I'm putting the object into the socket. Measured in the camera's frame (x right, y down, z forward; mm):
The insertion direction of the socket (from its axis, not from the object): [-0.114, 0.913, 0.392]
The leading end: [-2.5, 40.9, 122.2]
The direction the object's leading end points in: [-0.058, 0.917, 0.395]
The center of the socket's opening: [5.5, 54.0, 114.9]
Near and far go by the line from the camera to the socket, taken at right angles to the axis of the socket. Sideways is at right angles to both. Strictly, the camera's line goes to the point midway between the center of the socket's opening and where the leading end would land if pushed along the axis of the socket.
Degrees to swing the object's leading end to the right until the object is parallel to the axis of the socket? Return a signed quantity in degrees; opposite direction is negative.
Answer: -3
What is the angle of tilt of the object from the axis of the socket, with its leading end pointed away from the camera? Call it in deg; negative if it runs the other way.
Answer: 0
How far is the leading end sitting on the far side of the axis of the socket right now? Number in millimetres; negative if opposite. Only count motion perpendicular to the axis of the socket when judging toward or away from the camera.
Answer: 10.7
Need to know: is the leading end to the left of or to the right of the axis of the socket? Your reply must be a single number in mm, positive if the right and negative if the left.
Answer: -10.4
